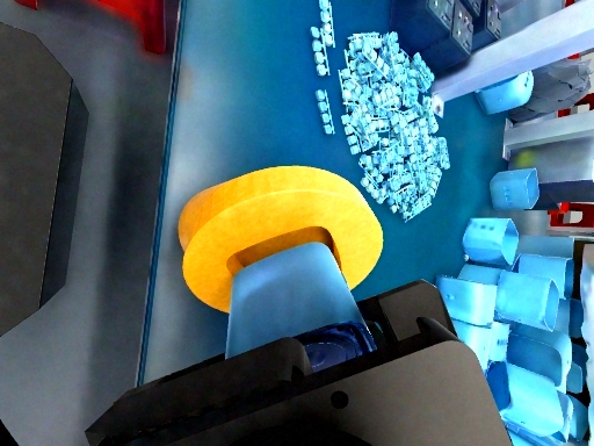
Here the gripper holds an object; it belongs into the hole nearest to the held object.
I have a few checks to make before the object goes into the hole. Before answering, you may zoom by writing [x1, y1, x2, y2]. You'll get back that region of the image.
[180, 160, 410, 390]
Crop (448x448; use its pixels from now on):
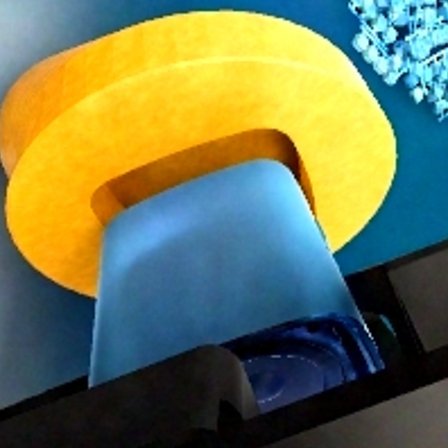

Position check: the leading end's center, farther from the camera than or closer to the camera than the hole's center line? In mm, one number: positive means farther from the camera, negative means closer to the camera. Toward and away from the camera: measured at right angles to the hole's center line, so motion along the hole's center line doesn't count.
9.9

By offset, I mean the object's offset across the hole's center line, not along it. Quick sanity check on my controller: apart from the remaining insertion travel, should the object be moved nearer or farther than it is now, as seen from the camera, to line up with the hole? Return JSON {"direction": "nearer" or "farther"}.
{"direction": "nearer"}

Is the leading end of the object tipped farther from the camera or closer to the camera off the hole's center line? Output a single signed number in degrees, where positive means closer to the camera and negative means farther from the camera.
-14

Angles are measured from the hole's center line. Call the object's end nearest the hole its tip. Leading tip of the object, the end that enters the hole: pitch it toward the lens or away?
Toward the lens

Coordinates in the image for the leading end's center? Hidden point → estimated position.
(220,252)

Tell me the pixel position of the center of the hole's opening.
(213,213)

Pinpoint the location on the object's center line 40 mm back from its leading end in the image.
(239,346)

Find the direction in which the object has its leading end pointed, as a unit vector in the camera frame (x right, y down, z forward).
[-0.16, -0.49, 0.86]

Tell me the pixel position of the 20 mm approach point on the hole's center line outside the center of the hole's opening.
(223,260)

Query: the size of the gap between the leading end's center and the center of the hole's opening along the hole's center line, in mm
10.9 mm

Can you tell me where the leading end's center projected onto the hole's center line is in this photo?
(218,238)

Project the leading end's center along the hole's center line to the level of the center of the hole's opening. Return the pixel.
(215,228)
